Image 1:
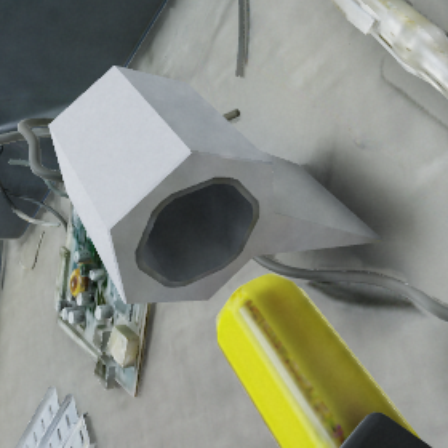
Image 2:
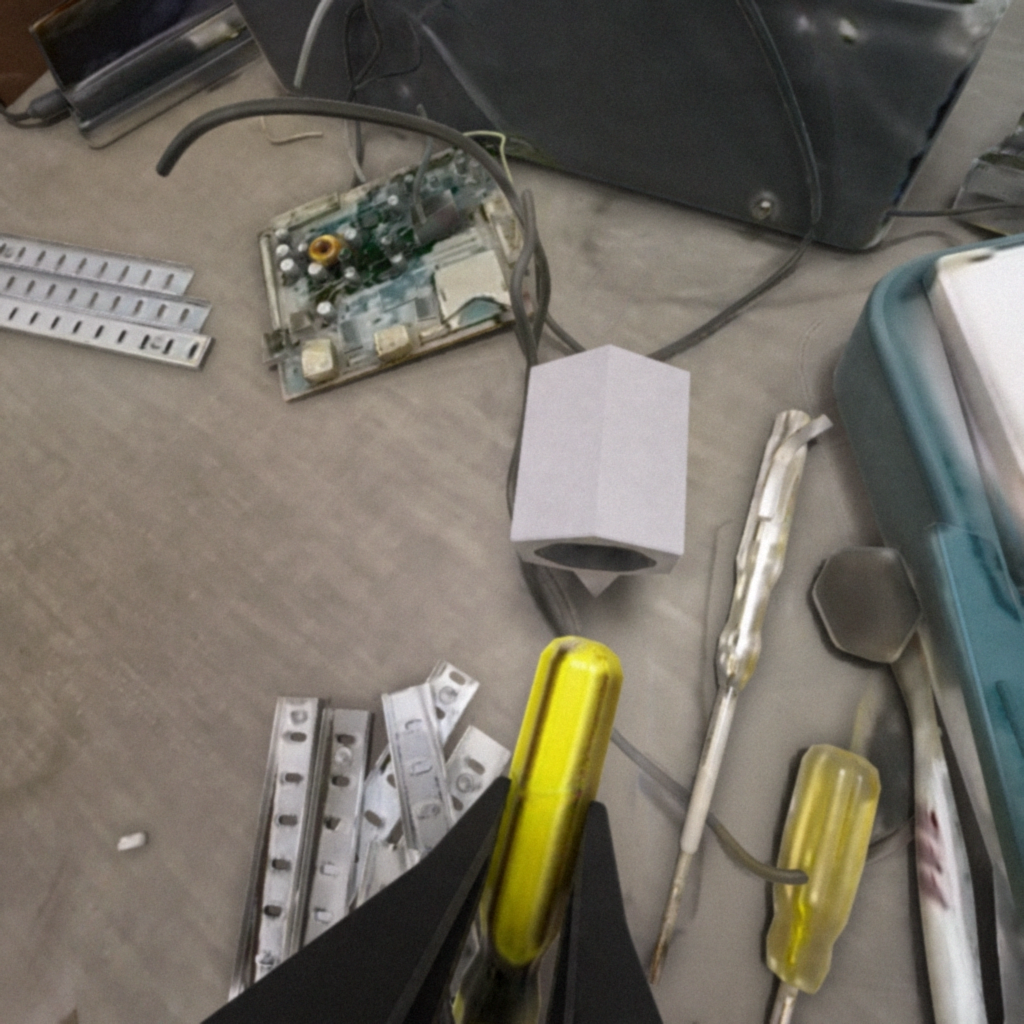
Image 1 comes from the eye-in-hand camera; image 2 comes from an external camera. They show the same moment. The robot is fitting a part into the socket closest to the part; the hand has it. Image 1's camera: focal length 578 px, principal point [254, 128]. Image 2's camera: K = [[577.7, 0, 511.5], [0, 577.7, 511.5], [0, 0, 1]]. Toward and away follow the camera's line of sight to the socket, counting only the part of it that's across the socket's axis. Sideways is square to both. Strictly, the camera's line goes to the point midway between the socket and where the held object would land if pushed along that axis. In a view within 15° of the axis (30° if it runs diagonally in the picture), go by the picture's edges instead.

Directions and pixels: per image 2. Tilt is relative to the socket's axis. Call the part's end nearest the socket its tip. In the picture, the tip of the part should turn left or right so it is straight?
left

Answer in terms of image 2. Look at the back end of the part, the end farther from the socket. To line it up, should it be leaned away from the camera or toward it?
Toward it

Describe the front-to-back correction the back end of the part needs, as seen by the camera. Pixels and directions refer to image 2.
Leaning toward the camera

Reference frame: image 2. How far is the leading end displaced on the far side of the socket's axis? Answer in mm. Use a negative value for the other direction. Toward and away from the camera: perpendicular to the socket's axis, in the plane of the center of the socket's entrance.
-0.7

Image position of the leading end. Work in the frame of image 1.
[242, 293]

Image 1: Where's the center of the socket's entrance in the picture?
[200, 233]

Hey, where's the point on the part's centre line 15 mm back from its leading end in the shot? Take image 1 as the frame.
[290, 358]

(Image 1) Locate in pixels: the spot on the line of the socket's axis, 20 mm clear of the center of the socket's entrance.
[247, 294]

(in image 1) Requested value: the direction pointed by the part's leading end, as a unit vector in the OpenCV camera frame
[-0.58, -0.61, 0.54]

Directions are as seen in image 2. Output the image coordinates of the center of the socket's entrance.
[594, 558]

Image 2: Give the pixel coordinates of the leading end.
[587, 640]

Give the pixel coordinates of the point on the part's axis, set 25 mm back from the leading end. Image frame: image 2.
[561, 748]

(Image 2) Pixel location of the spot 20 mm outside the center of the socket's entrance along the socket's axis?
[588, 643]

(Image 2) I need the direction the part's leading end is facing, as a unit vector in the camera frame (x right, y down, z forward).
[0.24, -0.97, 0.07]

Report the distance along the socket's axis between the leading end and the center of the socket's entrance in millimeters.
19.4 mm

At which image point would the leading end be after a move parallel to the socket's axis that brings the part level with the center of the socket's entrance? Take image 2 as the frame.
[593, 557]

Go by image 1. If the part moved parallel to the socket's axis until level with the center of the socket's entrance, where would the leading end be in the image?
[197, 234]
